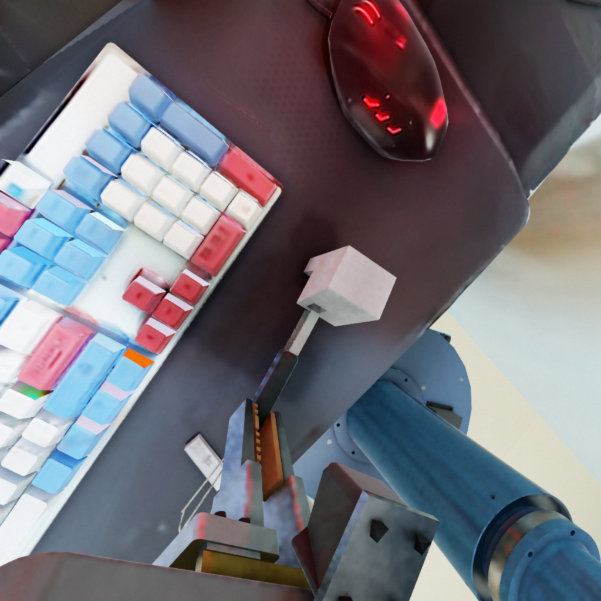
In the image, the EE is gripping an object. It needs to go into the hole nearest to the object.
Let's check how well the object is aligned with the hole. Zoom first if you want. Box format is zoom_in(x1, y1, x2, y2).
zoom_in(260, 300, 360, 400)
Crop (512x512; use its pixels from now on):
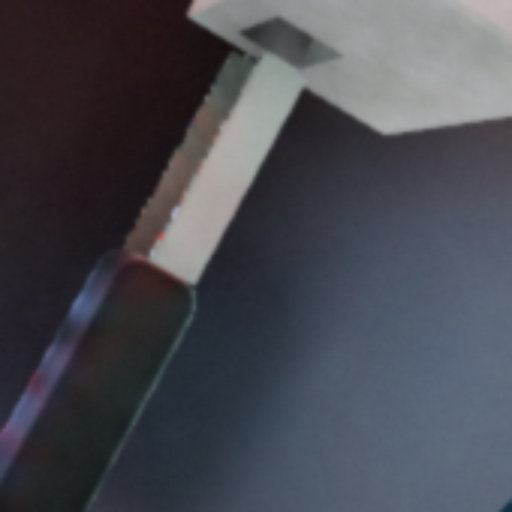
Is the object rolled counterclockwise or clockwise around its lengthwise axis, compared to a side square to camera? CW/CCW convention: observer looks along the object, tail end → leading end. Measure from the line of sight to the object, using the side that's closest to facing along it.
Clockwise
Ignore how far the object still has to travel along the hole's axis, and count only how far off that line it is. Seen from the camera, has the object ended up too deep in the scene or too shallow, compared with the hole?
Too deep
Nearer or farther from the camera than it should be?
farther
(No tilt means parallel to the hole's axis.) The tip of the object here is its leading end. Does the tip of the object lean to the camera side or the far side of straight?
It leans to the camera side, by 6°.
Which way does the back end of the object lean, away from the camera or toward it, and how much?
Away from the camera, 6 degrees.
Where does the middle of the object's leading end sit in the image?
[270, 61]
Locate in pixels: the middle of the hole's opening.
[289, 44]
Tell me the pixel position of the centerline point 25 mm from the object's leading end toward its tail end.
[164, 253]
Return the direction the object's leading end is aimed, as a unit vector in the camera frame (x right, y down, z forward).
[0.48, -0.86, 0.18]
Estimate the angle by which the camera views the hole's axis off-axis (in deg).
73
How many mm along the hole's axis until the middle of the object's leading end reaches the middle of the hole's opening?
2.3 mm
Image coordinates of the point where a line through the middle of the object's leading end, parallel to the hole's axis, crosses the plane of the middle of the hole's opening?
[279, 44]
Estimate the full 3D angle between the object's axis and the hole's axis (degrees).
6
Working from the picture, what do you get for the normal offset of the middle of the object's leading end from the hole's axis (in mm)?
2.2
